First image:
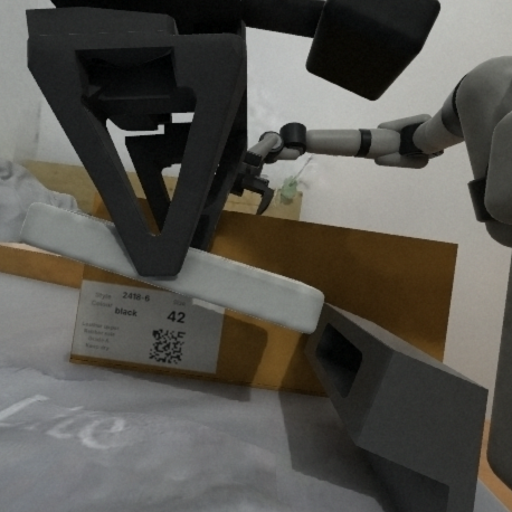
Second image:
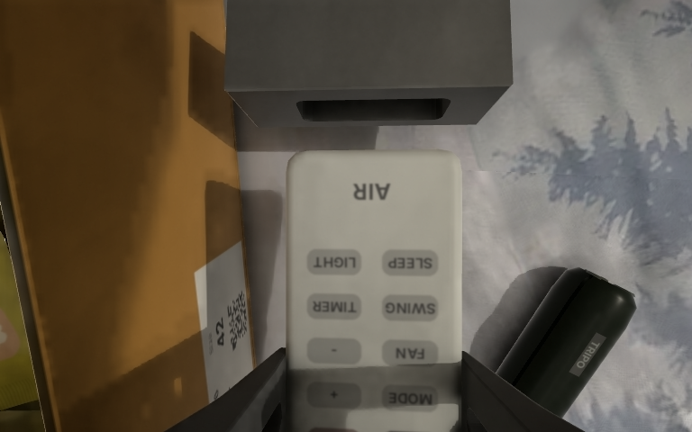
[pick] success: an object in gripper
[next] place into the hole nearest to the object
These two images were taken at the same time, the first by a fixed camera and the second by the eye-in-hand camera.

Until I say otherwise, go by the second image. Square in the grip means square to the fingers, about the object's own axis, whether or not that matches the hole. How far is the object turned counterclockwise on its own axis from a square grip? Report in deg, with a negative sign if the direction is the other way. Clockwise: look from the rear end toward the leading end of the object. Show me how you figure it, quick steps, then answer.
Across its leading end, its midline runs from (296, 154) to (450, 152)
Square in the fingers, that would run from (296, 153) to (449, 152)
So it's rolled about 2° counterclockwise
Answer: 2
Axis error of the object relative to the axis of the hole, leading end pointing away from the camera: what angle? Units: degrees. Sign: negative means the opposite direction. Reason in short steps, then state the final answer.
Leading end at (372, 153)
50 mm back along its center line: (372, 329)
If it were straight, that would be at (372, 334)
The difference has a component of 3.9 px away from the camera
At about 0.82 px/mm, that's 3.9 / 0.82 = 4.8 mm
Its rear end leans asin(4.8 / 50) = 6° that way, so its leading end points towards the camera
Answer: -6
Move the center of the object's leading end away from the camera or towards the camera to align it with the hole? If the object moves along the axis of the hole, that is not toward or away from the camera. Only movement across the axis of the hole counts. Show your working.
The second image: leading end at (372, 153), hole at (372, 110)
The first image: leading end at (309, 305), hole at (334, 354)
Let g be the gap along the axis, d the offset away from the second image's camera, and s the offset to the right in the second image
s ≈ 0.0 mm
In the second image it looks 11.5 mm out along the axis: 0.93 g + 0.36 d = 11.5
In the first image it looks -15.2 mm across the axis (down is positive): 0.98 d + 0.19 s = -15.2
Solving: g = 18.4 mm, d = -15.5 mm
Answer: away
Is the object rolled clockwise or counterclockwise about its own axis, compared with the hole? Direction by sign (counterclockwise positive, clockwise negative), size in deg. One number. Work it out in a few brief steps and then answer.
Across its leading end, its midline runs from (296, 154) to (450, 152)
Matched to the hole, that would run from (296, 154) to (449, 152)
So it's rolled about 1° counterclockwise
Answer: 1
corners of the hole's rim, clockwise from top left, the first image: (327, 321), (364, 354), (345, 402), (314, 353)
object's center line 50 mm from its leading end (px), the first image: (203, 272)
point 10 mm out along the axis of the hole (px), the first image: (313, 345)
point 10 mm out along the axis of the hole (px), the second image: (372, 140)
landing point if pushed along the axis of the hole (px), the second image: (372, 90)
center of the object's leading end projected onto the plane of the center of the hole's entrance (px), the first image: (347, 321)
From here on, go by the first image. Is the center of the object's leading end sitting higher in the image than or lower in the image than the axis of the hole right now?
higher
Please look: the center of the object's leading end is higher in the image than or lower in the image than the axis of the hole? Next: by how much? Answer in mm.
higher, 15.3 mm
